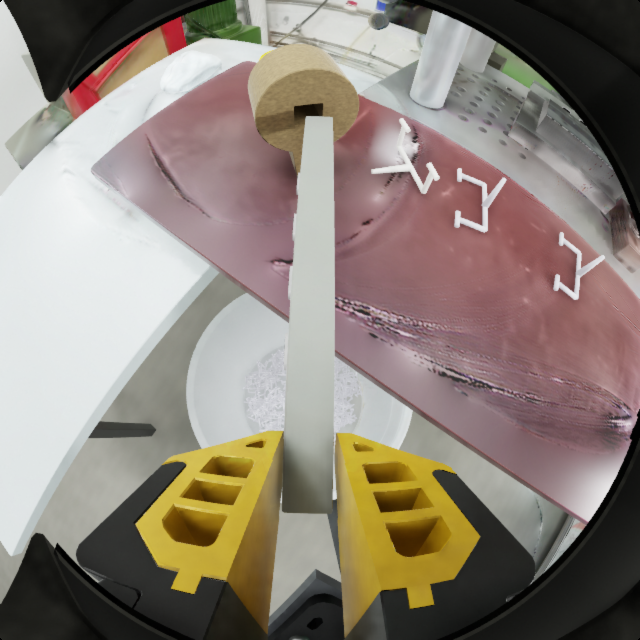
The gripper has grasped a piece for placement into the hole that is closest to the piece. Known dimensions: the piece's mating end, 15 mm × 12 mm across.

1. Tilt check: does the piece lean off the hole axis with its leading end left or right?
right
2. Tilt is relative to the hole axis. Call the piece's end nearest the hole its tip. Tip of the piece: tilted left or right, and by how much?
Right by 14°
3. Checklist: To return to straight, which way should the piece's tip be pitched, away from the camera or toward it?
The tip should be pitched 9° toward the camera.
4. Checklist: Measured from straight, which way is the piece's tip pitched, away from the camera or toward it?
The tip is pitched 9° away from the camera.
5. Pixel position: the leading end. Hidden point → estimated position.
(318, 124)
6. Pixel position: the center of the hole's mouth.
(308, 114)
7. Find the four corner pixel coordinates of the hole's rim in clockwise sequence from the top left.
(293, 106), (323, 103), (322, 121), (294, 125)
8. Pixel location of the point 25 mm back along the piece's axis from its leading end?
(317, 149)
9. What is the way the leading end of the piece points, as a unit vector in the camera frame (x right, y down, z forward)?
[0.02, -0.93, 0.37]
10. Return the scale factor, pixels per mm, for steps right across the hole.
1.7
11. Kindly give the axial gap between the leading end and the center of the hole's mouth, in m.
0.0130
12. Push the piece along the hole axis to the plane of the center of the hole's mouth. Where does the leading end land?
(313, 112)
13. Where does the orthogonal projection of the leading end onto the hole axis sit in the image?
(313, 125)
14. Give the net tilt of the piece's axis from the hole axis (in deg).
16
